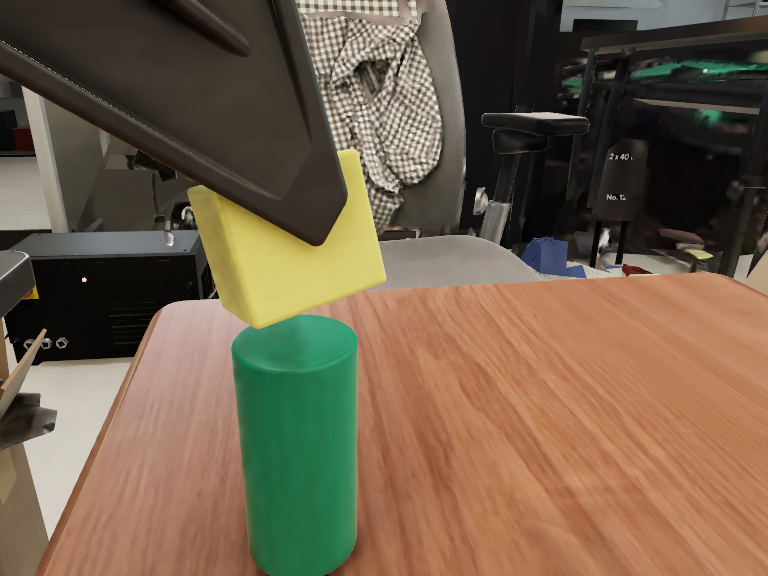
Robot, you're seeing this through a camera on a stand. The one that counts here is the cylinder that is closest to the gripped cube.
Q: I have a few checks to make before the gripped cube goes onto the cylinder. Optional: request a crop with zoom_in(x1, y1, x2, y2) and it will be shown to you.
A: zoom_in(170, 130, 470, 430)
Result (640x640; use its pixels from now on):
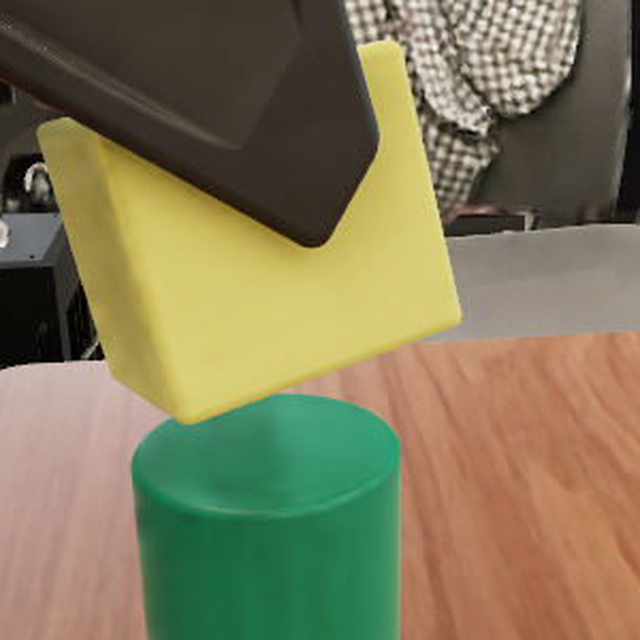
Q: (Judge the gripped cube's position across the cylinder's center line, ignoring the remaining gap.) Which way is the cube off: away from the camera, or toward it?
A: toward
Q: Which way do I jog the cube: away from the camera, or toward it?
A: away
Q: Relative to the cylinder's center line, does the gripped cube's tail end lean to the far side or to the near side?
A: Far side
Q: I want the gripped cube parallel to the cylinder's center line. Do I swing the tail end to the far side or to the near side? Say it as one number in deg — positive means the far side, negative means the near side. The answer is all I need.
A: -9.0
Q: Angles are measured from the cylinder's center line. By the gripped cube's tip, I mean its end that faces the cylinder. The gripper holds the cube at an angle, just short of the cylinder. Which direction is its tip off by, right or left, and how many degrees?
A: Right, 13.0 degrees
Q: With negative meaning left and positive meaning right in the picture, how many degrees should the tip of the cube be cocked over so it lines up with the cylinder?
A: -13.0°
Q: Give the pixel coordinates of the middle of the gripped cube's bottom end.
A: [281, 355]
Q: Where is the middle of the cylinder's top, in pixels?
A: [267, 445]
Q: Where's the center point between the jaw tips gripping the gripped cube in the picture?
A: [318, 181]
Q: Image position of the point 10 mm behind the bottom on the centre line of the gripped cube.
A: [255, 264]
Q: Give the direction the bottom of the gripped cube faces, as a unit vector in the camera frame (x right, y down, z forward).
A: [0.23, 0.94, 0.25]
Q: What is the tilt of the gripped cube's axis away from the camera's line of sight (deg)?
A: 76.7
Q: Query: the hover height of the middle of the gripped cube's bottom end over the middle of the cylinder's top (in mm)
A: 11.5
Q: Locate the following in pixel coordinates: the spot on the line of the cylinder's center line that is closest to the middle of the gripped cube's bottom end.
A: [263, 348]
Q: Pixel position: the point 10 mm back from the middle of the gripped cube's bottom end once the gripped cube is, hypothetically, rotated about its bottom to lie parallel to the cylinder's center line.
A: [277, 265]
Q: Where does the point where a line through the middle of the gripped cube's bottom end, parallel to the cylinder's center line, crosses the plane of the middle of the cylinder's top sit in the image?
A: [285, 453]
